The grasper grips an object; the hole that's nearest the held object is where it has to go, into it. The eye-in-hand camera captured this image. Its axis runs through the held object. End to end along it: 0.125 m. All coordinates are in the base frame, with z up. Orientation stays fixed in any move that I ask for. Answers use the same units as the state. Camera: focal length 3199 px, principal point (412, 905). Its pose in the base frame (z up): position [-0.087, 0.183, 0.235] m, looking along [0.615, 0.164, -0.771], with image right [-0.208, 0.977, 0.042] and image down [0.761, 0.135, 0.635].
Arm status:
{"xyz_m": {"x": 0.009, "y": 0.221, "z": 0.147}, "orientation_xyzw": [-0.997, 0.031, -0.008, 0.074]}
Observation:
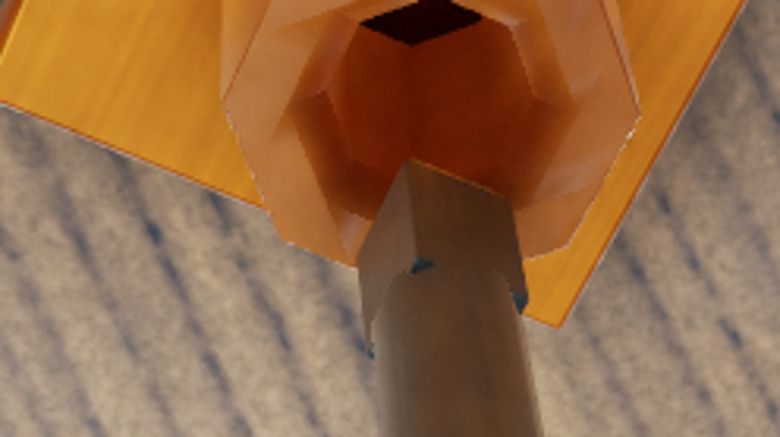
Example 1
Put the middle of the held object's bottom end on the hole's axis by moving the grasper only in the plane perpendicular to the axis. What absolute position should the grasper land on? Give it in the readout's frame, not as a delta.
{"x": 0.003, "y": 0.220, "z": 0.147}

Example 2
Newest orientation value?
[-0.997, 0.031, -0.008, 0.074]
